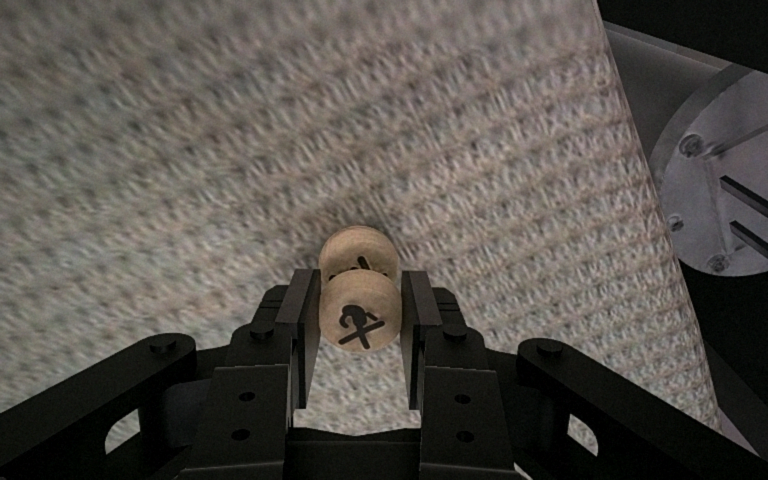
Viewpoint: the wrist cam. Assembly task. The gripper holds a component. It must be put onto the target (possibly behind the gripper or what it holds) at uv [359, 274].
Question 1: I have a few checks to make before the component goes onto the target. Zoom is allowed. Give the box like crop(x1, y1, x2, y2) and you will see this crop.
crop(270, 220, 420, 370)
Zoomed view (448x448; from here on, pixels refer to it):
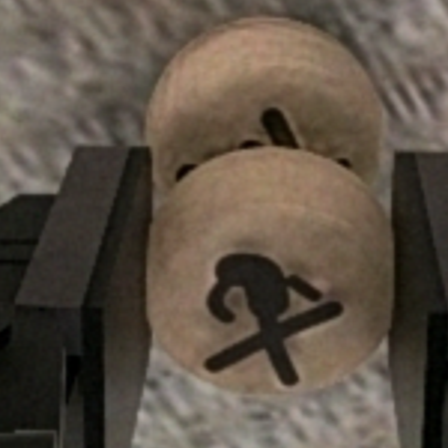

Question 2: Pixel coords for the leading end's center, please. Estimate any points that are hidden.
(272, 238)

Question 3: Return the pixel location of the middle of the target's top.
(267, 163)

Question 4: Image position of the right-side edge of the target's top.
(382, 150)

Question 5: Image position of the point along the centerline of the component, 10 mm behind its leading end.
(269, 305)

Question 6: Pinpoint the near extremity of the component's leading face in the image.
(260, 140)

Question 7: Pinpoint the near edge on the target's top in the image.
(256, 63)

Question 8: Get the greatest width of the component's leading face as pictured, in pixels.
240 px

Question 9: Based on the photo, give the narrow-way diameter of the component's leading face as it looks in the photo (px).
187 px

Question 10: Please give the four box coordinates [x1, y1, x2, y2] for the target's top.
[153, 63, 381, 256]

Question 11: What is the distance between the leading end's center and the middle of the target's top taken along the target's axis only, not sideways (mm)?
8.3 mm

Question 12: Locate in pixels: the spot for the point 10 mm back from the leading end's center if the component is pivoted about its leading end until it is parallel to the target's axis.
(278, 300)

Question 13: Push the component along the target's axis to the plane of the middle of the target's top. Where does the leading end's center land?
(266, 191)

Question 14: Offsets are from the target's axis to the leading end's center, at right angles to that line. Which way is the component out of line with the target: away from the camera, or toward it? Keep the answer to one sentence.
It is out of line away from the camera.

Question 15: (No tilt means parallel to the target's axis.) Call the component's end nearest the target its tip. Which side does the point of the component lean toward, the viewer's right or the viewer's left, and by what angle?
The viewer's right, 5°

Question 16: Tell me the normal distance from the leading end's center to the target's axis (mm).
3.4 mm
